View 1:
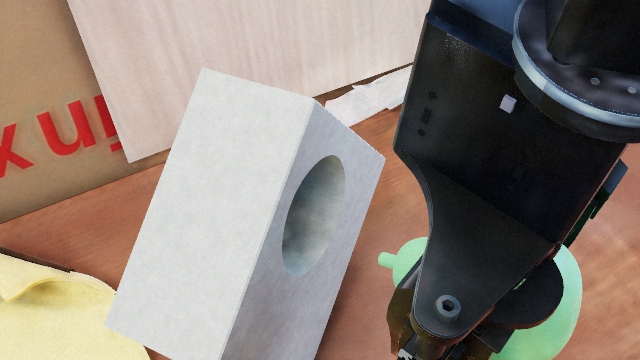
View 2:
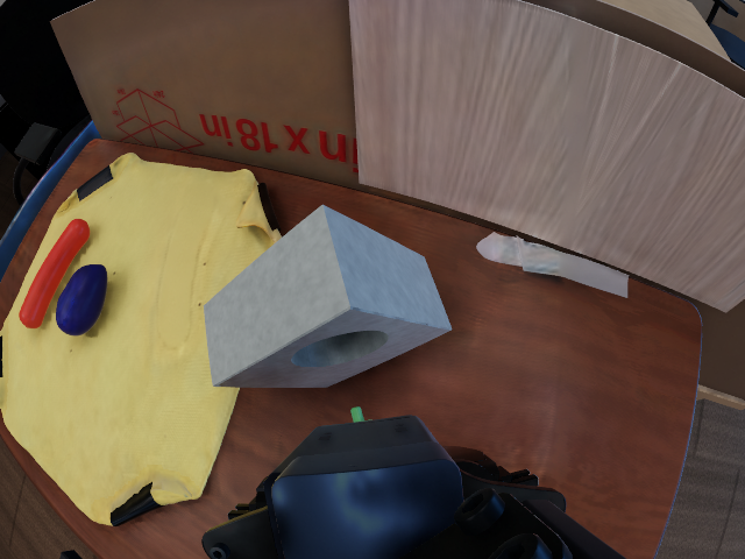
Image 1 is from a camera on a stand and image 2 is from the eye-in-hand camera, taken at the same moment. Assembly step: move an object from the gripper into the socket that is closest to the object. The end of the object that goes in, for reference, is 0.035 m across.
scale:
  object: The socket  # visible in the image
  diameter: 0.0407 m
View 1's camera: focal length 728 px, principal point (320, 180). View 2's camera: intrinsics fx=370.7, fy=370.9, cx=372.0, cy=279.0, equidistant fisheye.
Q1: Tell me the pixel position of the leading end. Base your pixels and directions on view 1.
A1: (379, 258)

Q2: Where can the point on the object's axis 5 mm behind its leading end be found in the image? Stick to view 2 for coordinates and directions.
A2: (358, 419)

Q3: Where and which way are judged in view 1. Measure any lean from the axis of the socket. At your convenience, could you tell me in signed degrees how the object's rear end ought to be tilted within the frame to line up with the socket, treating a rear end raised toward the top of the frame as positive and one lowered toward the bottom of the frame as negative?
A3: -4°

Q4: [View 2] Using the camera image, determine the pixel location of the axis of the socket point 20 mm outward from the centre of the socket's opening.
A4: (353, 398)

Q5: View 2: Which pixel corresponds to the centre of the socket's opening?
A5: (340, 350)

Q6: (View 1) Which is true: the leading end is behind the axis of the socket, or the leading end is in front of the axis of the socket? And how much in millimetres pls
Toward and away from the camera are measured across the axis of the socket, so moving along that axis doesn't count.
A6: 6.6 mm behind

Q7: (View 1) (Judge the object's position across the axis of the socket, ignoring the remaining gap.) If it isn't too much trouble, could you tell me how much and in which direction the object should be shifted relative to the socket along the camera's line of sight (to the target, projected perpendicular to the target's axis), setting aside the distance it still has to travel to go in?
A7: 6.6 mm toward the camera

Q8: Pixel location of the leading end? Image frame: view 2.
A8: (355, 407)

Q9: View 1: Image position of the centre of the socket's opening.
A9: (315, 216)

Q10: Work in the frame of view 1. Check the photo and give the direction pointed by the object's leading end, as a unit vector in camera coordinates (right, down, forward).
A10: [-0.85, -0.21, 0.48]

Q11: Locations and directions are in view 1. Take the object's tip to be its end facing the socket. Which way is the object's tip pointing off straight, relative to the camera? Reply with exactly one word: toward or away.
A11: away

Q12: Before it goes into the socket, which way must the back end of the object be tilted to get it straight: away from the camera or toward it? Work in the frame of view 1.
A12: The back end must be tilted 5° away from the camera.

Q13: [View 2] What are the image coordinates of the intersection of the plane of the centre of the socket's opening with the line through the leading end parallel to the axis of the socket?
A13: (341, 356)

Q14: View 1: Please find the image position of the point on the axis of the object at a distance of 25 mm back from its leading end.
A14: (454, 279)

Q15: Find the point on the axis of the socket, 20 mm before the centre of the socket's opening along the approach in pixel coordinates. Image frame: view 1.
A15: (371, 235)

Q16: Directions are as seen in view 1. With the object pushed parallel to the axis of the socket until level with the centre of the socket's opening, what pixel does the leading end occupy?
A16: (317, 235)
